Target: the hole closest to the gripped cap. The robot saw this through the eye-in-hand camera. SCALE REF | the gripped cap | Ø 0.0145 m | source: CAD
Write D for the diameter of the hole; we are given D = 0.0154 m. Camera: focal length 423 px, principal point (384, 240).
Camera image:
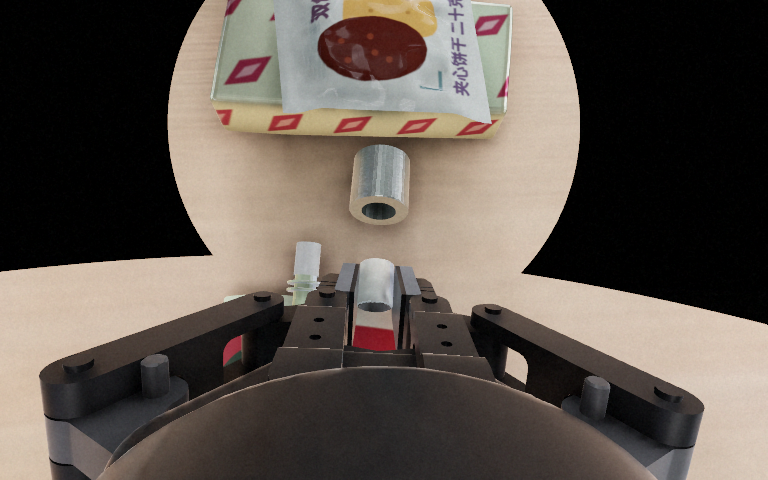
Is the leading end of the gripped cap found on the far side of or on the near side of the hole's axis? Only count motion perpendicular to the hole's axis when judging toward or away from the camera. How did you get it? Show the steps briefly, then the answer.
Leading end at (376, 264), hole at (378, 211)
Gap along the axis ≈ 26.6 mm
Pushed straight in, it lands at (380, 209)
Its miss has a component of 2.1 px to the near side
Scale that way ≈ 1.11 px/mm
Offset = 2.1 / 1.11 = 1.9 mm
=> Near side
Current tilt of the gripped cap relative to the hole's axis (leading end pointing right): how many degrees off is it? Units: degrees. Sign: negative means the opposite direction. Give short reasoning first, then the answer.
Leading end at (376, 264)
10 mm back along its center line: (375, 287)
If it were straight, that would be at (375, 287)
The difference has a component of 0.2 px right
At about 2.45 px/mm, that's 0.2 / 2.45 = 0.1 mm
Its tail end leans asin(0.1 / 10) = 1° that way, so its leading end points left
=> -1
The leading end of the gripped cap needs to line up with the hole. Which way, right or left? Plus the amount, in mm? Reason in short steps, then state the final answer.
Leading end at (376, 264), hole at (378, 211)
Gap along the axis ≈ 26.6 mm
Pushed straight in, it lands at (380, 209)
Its miss has a component of 1.9 px right
Scale that way ≈ 2.23 px/mm
Offset = 1.9 / 2.23 = 0.9 mm
=> Left, 0.9 mm
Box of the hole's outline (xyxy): [361, 202, 395, 219]
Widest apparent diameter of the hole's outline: 35 px
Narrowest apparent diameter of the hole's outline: 17 px
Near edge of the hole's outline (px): (379, 202)
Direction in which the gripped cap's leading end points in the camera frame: [0.05, -0.89, 0.45]
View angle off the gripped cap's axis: 67°
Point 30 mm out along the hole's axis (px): (374, 273)
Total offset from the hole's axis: 2.1 mm
